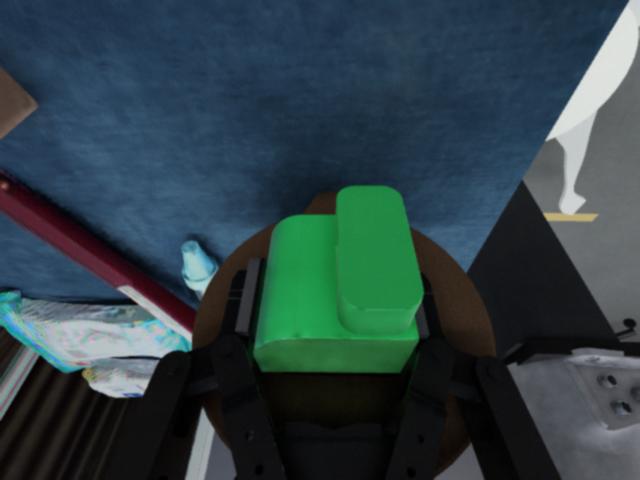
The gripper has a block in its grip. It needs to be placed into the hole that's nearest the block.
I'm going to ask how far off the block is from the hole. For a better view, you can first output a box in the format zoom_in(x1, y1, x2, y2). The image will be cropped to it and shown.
zoom_in(150, 180, 440, 470)
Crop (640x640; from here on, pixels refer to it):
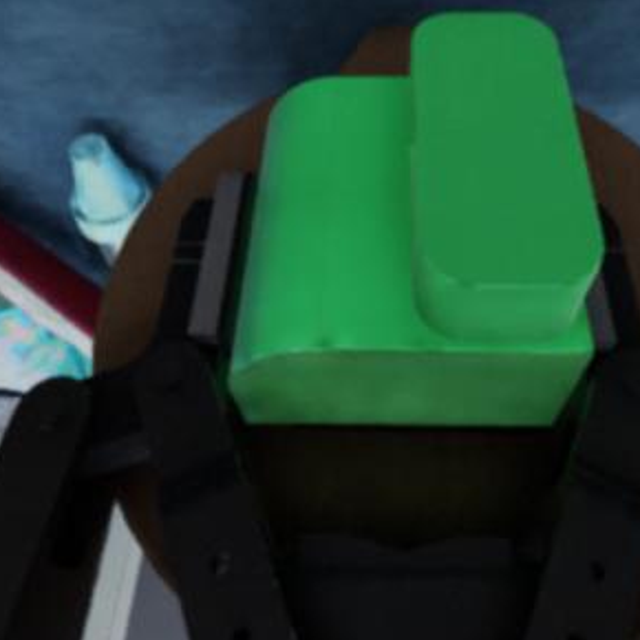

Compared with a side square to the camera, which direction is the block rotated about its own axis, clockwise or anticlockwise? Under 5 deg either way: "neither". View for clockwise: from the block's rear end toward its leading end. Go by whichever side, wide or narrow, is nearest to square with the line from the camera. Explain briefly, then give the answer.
Across its leading end, its midline runs from (264, 284) to (531, 286)
Square to the camera, that would run from (264, 281) to (532, 289)
So it's rolled about 1° anticlockwise
Answer: neither

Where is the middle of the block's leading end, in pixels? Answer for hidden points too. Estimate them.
(397, 285)

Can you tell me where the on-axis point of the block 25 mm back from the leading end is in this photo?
(398, 227)

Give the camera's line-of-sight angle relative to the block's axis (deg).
27

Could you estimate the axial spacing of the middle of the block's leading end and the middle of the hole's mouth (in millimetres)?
2.1

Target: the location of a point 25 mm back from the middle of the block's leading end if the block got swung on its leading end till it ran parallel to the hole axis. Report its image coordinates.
(397, 228)

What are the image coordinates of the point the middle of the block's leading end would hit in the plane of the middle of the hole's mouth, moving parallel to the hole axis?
(397, 289)

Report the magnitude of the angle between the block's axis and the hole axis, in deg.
1
